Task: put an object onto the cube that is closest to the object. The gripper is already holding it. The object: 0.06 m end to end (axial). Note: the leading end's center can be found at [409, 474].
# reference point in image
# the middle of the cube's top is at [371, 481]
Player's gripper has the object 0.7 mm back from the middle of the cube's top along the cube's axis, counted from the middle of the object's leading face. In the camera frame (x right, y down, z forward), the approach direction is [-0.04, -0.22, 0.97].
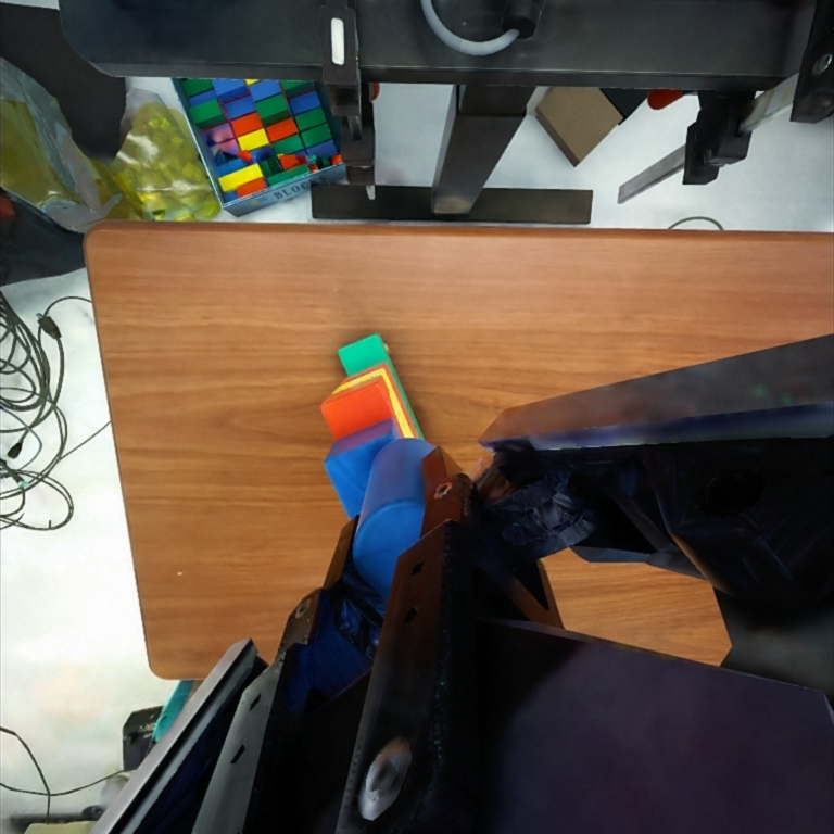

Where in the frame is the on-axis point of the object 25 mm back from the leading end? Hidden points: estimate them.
[409, 499]
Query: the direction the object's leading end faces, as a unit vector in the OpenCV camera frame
[-0.02, -0.21, 0.98]
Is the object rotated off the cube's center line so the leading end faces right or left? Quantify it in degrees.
1 deg right
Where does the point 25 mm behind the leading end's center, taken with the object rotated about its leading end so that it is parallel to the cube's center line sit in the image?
[410, 500]
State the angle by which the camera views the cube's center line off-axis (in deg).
22
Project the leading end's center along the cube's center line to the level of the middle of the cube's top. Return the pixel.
[409, 473]
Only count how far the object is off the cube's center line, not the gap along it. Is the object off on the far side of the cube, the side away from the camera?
No
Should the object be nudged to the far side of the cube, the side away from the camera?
Yes
